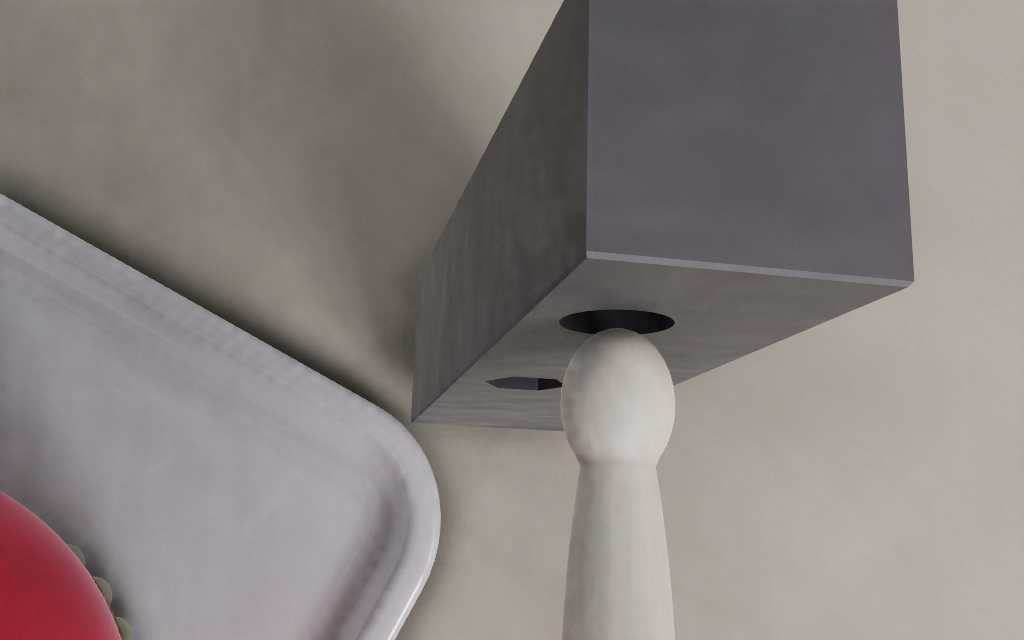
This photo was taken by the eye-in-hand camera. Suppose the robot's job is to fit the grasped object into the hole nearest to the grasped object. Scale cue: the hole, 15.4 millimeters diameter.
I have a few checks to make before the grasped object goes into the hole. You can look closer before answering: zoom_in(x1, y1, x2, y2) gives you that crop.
zoom_in(390, 50, 980, 640)
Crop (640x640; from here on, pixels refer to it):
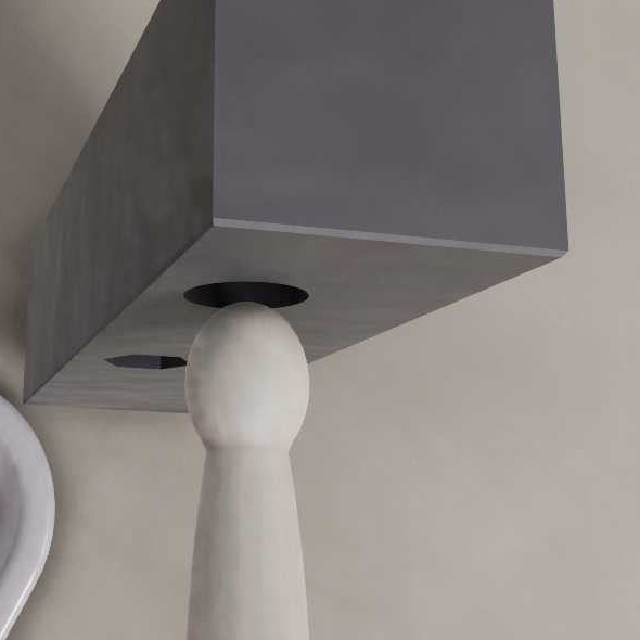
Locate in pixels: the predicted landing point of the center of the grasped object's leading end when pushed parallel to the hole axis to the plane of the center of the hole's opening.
(246, 290)
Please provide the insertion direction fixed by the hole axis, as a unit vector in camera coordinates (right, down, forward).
[0.03, -0.97, 0.23]
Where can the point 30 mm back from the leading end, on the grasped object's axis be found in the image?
(247, 559)
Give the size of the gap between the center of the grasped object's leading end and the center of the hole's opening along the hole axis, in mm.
1.5 mm
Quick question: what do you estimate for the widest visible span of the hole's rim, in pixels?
125 px
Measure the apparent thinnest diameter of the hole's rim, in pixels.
28 px
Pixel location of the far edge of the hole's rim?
(245, 309)
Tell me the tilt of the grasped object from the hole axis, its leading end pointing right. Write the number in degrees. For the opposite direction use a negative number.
0
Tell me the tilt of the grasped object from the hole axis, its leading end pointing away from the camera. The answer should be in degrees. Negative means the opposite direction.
0
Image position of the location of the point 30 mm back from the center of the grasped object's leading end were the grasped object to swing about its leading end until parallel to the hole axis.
(245, 559)
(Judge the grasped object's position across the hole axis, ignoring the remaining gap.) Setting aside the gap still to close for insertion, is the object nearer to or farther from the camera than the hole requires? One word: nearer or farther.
nearer
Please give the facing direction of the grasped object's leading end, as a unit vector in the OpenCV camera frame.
[0.02, -0.97, 0.23]
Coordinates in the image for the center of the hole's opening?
(245, 296)
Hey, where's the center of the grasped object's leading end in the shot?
(246, 302)
